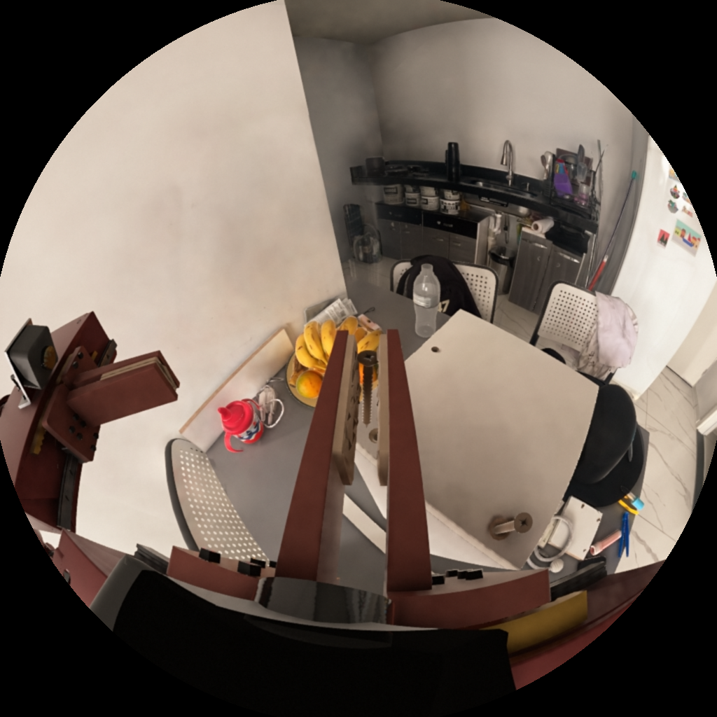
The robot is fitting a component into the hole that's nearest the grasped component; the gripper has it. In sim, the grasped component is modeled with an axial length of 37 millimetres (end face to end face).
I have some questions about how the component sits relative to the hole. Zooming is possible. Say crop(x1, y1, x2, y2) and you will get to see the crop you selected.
crop(320, 350, 430, 460)
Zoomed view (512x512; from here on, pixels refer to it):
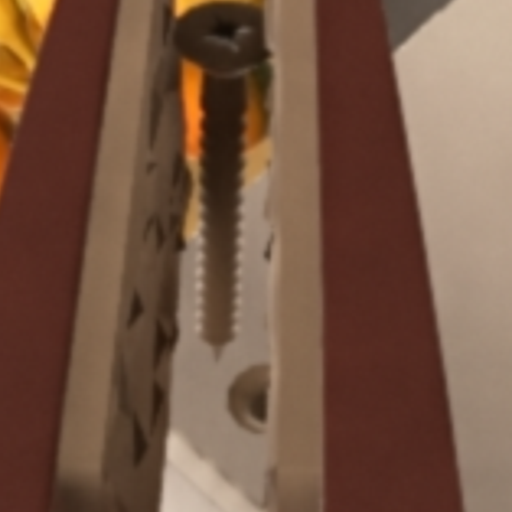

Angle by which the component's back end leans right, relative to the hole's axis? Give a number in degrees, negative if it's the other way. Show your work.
Leading end at (216, 362)
30 mm back along its center line: (223, 105)
If it were straight, that would be at (163, 163)
The difference has a component of 72.6 px right
At about 14.63 px/mm, that's 72.6 / 14.63 = 5.0 mm
Its back end leans asin(5.0 / 30) = 10° that way, so its leading end points left
=> 10

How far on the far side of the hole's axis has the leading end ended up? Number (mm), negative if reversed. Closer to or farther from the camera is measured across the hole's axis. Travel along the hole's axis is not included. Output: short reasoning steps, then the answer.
Leading end at (216, 362), hole at (265, 398)
Gap along the axis ≈ 13.2 mm
Pushed straight in, it lands at (232, 422)
Its miss has a component of 15.8 px toward the camera
Scale that way ≈ 9.18 px/mm
Offset = 15.8 / 9.18 = 1.7 mm
=> -1.7

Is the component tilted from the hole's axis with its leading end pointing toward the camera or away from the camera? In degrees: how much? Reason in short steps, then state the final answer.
Leading end at (216, 362)
30 mm back along its center line: (223, 105)
If it were straight, that would be at (163, 163)
The difference has a component of 50.0 px away from the camera
At about 11.46 px/mm, that's 50.0 / 11.46 = 4.4 mm
Its back end leans asin(4.4 / 30) = 8° that way, so its leading end points toward the camera
=> toward, 8°

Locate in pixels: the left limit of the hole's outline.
(232, 405)

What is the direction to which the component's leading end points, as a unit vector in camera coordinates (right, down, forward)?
[0.01, 0.79, 0.61]

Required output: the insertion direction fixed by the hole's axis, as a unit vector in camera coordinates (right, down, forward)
[0.15, 0.67, 0.73]
